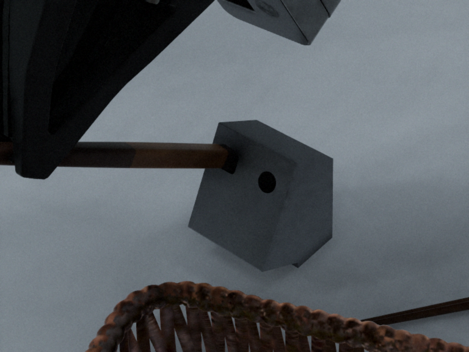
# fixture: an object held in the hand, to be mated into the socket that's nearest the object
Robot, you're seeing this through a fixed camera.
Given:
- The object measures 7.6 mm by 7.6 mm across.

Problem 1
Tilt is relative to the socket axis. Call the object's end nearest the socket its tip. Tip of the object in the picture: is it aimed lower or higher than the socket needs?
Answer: lower
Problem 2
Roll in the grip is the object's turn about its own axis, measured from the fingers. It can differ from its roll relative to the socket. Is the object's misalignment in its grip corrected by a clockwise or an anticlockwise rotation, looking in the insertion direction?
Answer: Anticlockwise
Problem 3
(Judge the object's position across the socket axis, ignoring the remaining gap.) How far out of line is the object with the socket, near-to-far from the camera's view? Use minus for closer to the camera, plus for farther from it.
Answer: -1.0 mm
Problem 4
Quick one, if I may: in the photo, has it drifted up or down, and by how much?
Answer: Up, 2.1 mm
